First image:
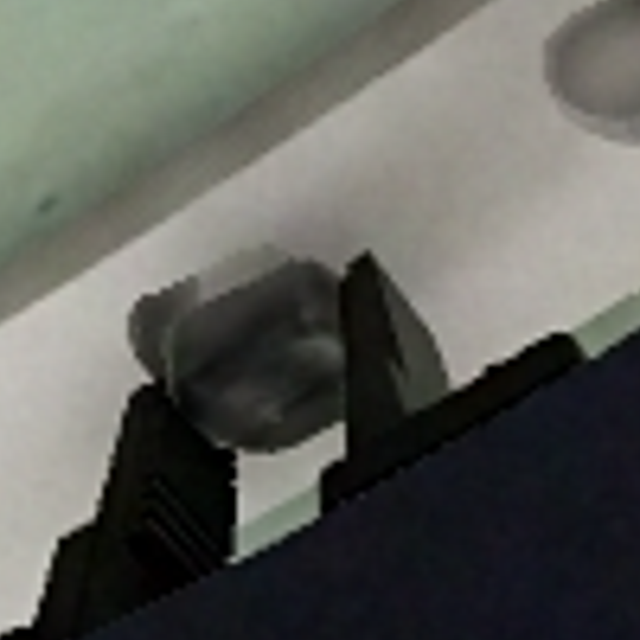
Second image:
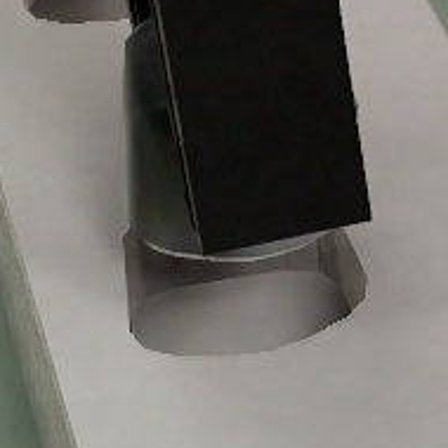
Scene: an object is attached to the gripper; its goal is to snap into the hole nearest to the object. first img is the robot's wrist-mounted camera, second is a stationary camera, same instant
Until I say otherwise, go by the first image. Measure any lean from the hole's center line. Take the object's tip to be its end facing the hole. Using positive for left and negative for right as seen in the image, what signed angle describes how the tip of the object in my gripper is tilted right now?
5°
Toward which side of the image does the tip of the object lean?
Left
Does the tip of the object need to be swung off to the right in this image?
Yes.
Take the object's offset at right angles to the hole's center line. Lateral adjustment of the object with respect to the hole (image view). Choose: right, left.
Left
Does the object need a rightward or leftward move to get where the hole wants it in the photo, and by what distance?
Leftward, 4.8 mm
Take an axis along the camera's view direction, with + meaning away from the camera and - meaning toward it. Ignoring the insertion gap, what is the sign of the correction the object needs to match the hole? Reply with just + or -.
+
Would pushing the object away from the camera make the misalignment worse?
No
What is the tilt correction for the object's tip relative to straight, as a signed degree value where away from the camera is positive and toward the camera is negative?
+6°
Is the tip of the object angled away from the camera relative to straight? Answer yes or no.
no
